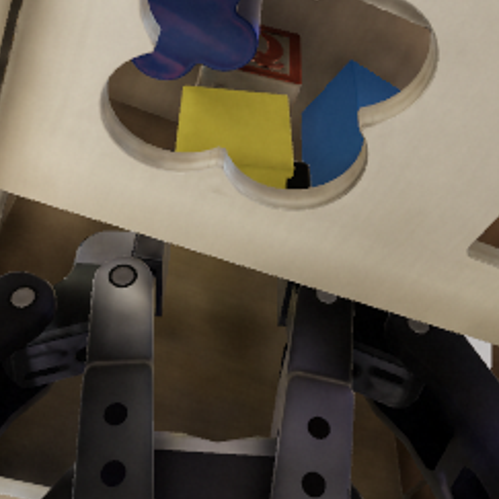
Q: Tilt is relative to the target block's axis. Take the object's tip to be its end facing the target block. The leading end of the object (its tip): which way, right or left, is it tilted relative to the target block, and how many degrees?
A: Left, 4°

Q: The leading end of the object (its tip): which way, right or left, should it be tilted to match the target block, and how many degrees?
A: Right, 4°

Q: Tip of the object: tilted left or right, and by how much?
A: Left by 4°

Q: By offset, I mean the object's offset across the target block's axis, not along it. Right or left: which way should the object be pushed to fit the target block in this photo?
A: It should be pushed to the right.

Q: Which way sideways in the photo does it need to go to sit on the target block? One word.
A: right

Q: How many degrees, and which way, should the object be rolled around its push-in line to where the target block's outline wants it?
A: 7° clockwise.

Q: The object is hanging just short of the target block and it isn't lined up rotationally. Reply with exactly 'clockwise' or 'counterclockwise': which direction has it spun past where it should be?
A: counterclockwise
